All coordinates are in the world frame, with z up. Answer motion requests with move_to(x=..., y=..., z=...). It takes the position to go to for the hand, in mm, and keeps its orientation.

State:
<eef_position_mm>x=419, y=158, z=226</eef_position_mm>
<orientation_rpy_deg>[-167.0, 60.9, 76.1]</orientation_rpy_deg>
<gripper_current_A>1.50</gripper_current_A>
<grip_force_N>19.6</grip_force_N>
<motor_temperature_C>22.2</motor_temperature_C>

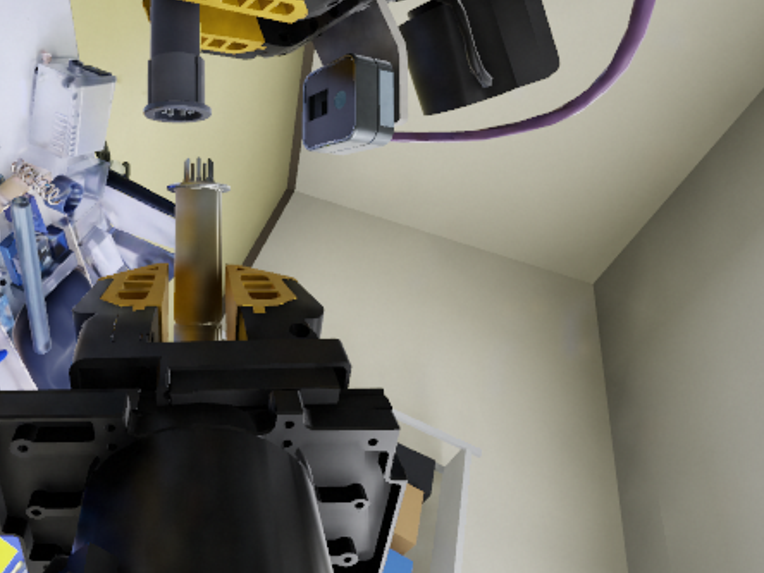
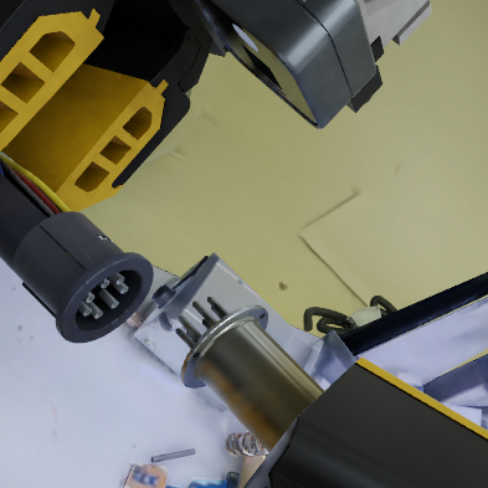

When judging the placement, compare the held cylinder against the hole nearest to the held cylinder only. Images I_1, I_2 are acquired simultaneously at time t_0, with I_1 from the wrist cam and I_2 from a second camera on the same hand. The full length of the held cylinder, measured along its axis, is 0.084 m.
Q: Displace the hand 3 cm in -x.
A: move_to(x=389, y=158, z=226)
